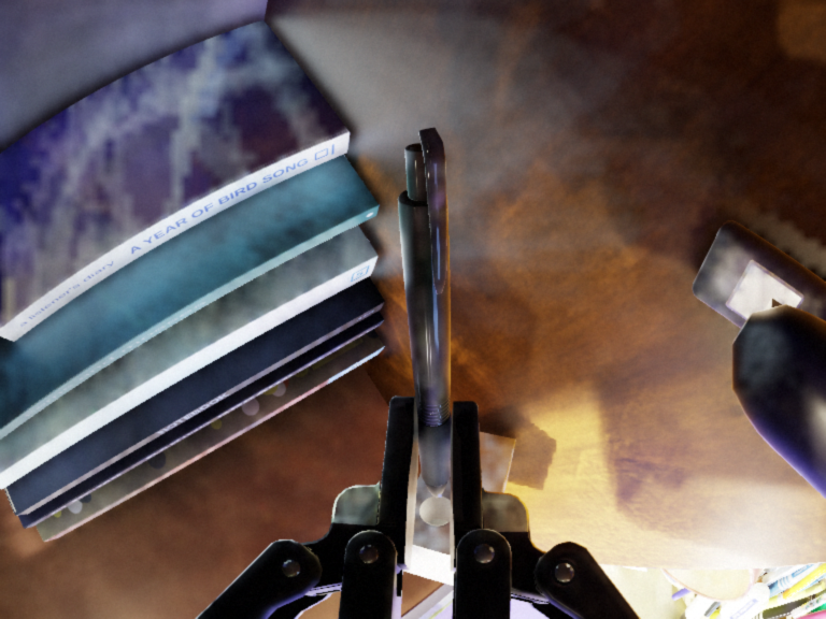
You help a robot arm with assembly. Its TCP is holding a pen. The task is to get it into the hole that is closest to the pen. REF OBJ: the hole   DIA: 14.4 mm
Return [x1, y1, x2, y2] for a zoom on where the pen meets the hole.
[360, 440, 480, 560]
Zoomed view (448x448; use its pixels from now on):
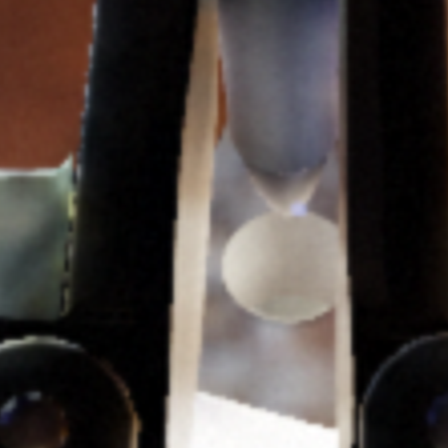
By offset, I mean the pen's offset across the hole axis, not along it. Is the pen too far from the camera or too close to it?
Too far from the camera, by 6 mm.
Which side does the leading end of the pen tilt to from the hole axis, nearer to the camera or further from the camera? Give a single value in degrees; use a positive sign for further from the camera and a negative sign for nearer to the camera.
5
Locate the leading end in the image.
(287, 213)
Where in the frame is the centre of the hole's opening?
(288, 264)
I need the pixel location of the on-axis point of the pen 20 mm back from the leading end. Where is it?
(284, 133)
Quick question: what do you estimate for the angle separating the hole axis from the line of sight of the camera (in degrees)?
27
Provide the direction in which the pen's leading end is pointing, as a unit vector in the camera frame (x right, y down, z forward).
[0.06, 0.77, 0.64]
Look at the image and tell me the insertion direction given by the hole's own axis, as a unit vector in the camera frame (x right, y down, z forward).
[0.06, 0.82, 0.58]
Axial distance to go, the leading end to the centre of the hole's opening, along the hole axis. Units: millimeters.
1 mm
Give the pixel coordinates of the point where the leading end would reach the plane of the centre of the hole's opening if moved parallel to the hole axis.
(287, 215)
